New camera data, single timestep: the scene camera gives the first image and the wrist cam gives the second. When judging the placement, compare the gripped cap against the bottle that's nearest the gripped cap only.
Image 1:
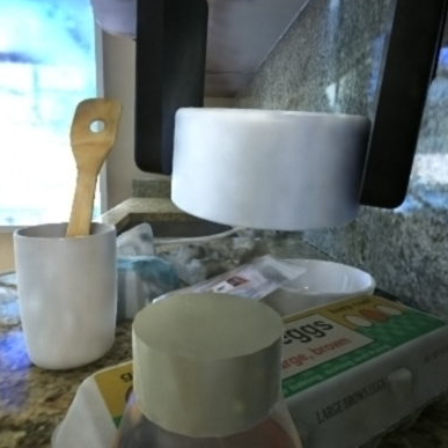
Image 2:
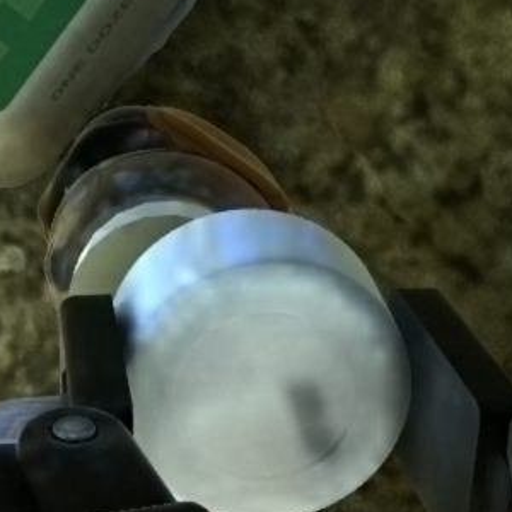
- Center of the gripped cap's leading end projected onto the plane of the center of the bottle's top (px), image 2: x=233, y=295
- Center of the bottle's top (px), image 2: x=166, y=315
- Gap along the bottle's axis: 28.7 mm
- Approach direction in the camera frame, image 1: [-0.01, 0.99, 0.14]
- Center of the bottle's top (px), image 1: x=207, y=318
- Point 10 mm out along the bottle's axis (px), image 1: x=208, y=277

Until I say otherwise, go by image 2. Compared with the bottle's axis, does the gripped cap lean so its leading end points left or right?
Left

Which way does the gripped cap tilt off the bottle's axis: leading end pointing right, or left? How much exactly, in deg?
5 deg left
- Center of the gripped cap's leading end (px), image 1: x=262, y=199
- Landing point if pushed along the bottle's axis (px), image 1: x=259, y=320
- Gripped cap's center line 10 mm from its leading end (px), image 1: x=266, y=154

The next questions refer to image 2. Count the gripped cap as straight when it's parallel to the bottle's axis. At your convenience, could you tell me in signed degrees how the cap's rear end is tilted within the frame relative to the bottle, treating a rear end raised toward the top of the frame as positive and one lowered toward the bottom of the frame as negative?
-9°
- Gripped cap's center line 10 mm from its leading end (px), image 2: x=254, y=369

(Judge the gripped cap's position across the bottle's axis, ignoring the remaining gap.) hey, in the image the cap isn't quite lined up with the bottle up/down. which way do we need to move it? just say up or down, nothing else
down

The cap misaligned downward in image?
No
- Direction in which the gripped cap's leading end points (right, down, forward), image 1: [-0.04, 0.95, 0.31]
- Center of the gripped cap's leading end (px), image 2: x=244, y=339
